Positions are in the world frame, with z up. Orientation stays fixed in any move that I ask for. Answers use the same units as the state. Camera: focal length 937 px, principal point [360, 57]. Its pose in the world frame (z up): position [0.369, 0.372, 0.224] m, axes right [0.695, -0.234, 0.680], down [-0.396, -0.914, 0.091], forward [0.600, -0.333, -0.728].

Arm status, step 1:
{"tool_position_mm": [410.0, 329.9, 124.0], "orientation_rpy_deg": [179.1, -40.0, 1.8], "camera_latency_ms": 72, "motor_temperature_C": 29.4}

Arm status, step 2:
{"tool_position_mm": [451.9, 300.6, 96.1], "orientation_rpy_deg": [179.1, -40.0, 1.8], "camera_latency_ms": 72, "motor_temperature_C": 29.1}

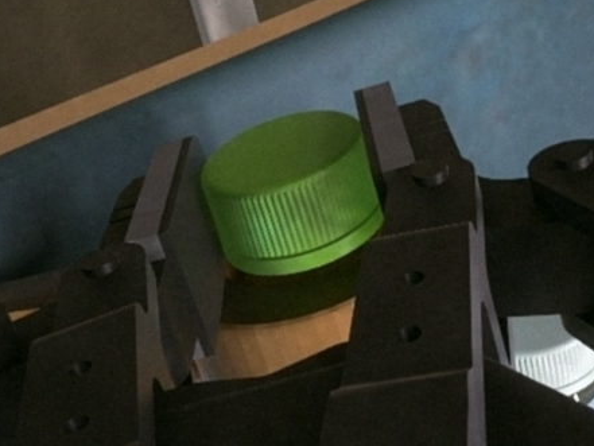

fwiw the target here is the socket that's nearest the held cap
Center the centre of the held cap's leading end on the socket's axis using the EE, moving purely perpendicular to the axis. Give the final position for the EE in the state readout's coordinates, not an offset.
[454.0, 300.6, 89.5]
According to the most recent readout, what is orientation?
[179.1, -40.0, 1.8]
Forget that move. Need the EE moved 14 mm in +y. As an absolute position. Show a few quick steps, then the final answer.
Now at [451.9, 300.6, 96.1]
Move by [0.0, 14.0, 0.0]
x: 451.9 + 0.0 = 451.9
y: 300.6 + 14.0 = 314.6
z: 96.1 + 0.0 = 96.1
=> [451.9, 314.6, 96.1]
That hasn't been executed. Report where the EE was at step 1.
[410.0, 329.9, 124.0]
